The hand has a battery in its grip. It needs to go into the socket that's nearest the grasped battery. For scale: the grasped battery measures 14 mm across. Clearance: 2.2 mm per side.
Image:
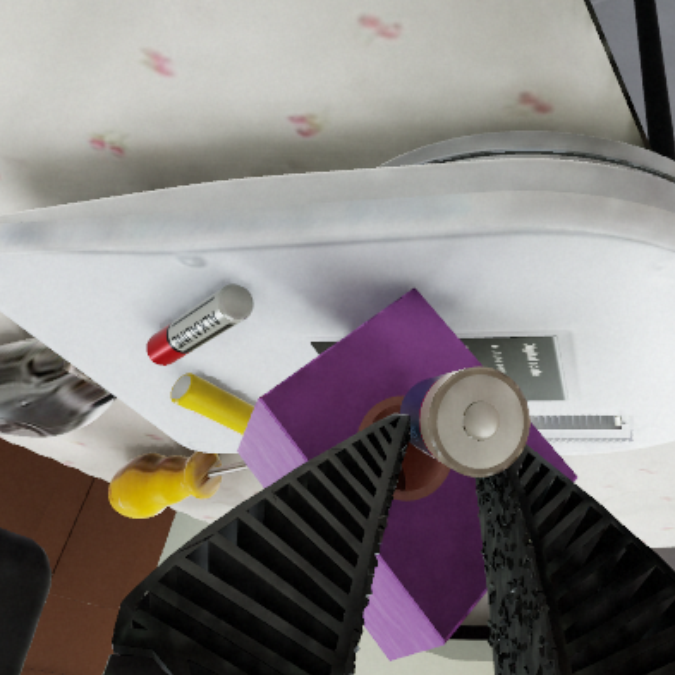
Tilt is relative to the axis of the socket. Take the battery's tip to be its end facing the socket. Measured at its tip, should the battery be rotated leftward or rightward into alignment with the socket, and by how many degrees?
Leftward, 9°
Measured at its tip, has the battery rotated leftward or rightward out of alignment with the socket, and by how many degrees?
Rightward, 9°
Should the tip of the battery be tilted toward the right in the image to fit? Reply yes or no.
no
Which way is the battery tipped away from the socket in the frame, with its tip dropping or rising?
rising
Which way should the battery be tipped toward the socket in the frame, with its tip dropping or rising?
dropping
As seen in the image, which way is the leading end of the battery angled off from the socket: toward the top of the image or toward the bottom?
top
